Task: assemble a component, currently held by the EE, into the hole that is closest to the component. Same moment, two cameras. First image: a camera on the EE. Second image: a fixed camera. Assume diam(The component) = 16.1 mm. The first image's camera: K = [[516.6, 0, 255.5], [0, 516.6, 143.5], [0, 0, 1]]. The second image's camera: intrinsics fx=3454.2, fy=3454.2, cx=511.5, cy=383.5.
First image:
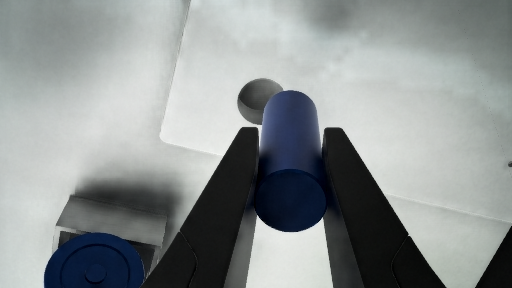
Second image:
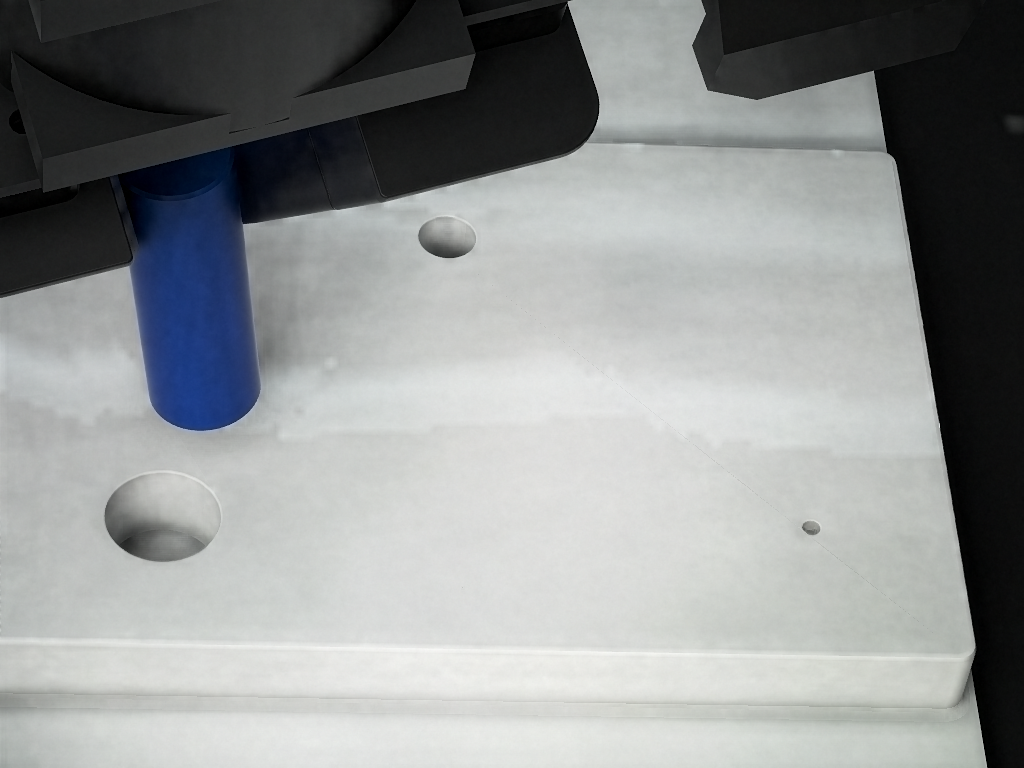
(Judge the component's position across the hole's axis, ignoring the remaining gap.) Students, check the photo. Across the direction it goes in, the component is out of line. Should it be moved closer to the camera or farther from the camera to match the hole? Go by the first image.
Farther

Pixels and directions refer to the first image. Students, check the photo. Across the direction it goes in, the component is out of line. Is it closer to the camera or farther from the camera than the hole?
Closer

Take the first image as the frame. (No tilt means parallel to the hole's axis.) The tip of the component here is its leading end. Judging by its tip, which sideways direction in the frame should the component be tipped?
Left

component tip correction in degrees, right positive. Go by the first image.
-6

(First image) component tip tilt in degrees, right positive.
6

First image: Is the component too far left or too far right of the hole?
right

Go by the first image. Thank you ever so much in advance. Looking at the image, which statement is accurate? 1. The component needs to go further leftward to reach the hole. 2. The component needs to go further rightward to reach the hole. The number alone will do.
1
